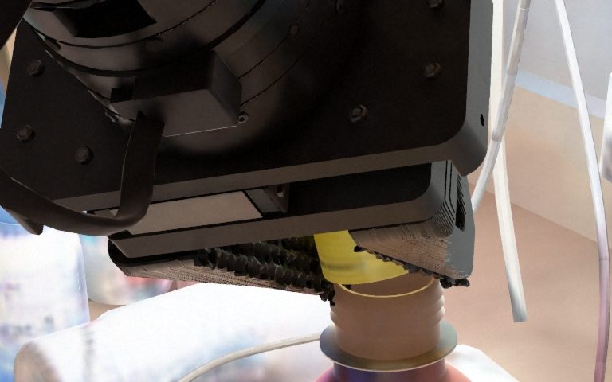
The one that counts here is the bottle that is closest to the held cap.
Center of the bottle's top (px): (386, 276)
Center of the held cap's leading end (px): (387, 259)
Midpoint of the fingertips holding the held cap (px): (402, 263)
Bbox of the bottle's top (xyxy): [333, 256, 438, 298]
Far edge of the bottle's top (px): (385, 255)
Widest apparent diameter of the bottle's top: 105 px
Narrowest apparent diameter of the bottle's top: 42 px
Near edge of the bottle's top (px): (386, 298)
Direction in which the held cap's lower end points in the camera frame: [0.26, 0.93, 0.25]
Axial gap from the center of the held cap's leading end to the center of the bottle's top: 6 mm
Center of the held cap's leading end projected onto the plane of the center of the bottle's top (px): (388, 282)
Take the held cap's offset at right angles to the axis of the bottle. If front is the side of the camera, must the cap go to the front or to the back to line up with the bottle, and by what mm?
To the back, 3 mm.
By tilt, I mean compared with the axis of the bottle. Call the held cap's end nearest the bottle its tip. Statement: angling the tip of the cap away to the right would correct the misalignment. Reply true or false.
false
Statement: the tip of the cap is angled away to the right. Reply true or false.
true
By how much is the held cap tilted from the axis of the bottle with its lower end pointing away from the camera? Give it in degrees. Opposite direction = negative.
-6
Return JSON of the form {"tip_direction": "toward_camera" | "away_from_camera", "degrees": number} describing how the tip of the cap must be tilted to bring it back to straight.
{"tip_direction": "away_from_camera", "degrees": 6}
